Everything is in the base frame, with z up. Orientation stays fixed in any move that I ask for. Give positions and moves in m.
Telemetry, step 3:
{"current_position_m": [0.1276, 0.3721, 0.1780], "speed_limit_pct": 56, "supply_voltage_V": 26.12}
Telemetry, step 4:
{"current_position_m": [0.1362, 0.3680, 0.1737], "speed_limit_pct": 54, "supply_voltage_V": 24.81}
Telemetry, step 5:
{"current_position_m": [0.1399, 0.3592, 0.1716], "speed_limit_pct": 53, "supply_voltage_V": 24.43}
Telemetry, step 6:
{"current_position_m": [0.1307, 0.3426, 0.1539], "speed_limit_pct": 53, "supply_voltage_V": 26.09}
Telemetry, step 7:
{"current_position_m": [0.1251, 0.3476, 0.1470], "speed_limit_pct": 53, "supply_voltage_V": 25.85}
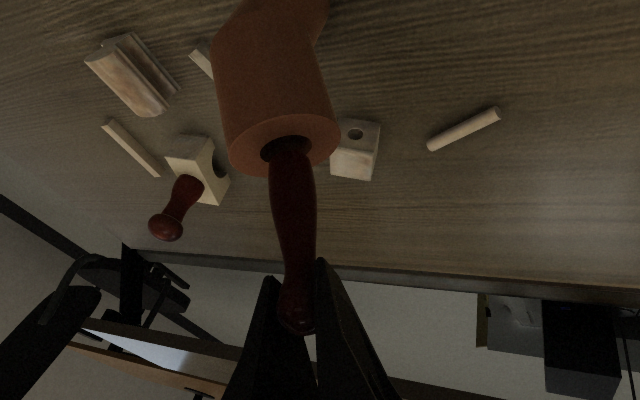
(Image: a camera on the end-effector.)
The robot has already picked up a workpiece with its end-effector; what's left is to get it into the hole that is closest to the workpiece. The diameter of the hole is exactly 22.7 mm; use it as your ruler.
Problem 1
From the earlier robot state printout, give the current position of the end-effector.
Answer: [0.1251, 0.3476, 0.1470]

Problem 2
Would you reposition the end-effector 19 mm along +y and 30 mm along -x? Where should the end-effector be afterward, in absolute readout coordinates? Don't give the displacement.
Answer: [0.0951, 0.3666, 0.1470]
